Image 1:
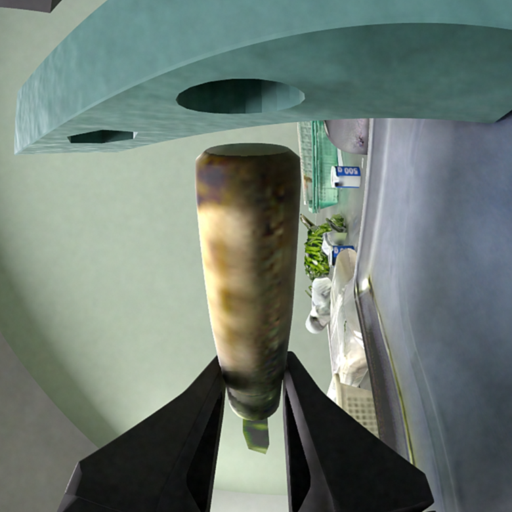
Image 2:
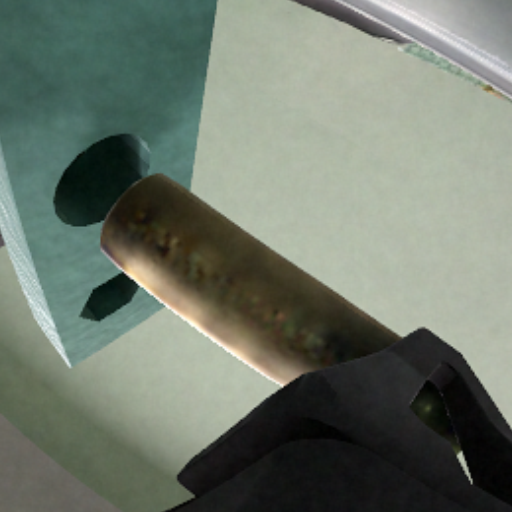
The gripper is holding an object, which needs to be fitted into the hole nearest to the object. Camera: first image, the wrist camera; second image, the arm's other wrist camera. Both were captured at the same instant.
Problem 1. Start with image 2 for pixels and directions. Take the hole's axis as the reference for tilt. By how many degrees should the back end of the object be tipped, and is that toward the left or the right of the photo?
8°, toward the left.

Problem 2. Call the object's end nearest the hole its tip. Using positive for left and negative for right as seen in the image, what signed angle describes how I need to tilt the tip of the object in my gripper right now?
-8°

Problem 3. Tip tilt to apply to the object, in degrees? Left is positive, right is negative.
-8°

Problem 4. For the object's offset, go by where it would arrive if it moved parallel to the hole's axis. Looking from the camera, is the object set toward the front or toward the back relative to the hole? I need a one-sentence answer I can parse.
It is set toward the front.

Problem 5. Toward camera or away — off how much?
3.1 mm toward the camera.

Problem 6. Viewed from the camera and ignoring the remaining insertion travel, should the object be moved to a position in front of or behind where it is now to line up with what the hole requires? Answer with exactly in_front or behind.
behind

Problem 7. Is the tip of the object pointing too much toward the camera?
Yes
